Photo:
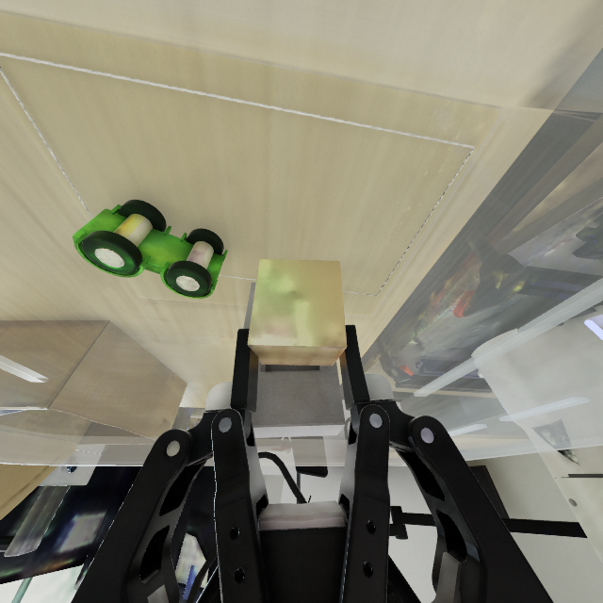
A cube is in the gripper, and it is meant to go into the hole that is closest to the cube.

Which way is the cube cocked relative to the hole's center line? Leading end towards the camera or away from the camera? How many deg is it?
13 deg away
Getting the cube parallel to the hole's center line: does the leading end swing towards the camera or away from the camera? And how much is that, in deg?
13 deg towards
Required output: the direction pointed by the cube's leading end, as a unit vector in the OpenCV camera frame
[-0.01, 0.46, 0.89]
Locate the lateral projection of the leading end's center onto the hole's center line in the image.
(291, 321)
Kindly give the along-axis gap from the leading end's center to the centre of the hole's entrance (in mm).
27.5
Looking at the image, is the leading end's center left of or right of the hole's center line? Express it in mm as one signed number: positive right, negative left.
5.2
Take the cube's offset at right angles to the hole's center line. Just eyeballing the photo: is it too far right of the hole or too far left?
It's too far right.
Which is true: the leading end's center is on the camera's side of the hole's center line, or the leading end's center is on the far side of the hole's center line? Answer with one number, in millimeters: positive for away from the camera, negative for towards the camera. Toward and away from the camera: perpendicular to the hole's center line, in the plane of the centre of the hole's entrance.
-6.5
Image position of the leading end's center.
(298, 328)
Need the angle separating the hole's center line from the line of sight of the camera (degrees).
30
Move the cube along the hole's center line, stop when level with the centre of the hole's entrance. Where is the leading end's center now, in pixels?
(298, 347)
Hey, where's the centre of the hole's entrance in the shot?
(291, 340)
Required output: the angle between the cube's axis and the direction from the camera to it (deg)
20
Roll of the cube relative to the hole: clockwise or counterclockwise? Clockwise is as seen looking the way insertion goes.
Clockwise
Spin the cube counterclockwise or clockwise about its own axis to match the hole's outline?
Counterclockwise
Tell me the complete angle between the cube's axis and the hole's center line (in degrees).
13
